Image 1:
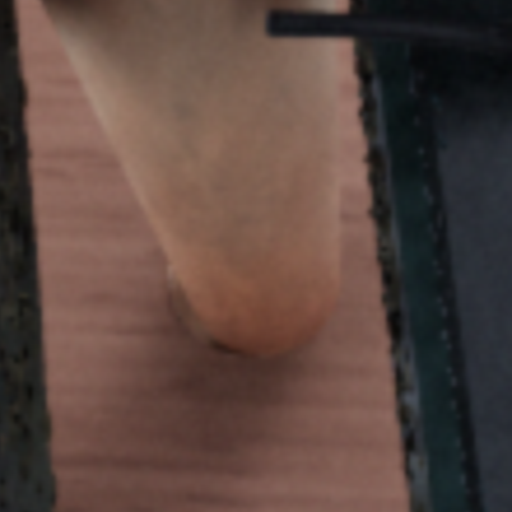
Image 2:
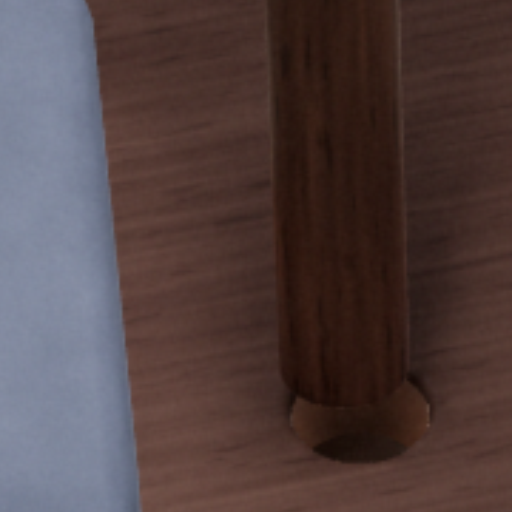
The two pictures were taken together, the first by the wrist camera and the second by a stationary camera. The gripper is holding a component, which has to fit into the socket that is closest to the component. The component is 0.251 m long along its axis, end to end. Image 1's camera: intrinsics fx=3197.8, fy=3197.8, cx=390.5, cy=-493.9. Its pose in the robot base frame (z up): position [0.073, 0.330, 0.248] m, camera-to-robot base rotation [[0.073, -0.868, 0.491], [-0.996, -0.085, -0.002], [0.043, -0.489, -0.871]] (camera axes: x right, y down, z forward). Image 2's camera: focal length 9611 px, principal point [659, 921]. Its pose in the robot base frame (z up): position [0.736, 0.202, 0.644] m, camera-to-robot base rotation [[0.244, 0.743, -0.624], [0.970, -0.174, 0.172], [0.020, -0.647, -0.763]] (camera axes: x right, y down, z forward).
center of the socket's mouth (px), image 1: [249, 272]
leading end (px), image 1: [263, 275]
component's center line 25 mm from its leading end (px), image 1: [255, 239]
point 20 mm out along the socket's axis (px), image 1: [251, 195]
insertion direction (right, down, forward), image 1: [-0.04, 0.49, 0.87]
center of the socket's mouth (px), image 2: [360, 409]
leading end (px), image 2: [344, 372]
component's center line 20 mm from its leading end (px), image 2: [338, 193]
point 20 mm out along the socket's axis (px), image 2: [359, 257]
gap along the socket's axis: 3.9 mm
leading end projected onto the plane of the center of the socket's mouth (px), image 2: [344, 402]
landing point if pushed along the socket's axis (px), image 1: [263, 289]

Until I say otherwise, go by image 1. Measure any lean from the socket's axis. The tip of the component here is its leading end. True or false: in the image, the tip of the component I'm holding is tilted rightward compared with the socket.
True

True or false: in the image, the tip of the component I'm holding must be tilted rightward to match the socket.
False

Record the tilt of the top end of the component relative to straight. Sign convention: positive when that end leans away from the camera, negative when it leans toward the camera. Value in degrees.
-10.2°

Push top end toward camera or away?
away

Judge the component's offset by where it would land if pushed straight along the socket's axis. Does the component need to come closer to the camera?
No.

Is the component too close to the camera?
Yes.
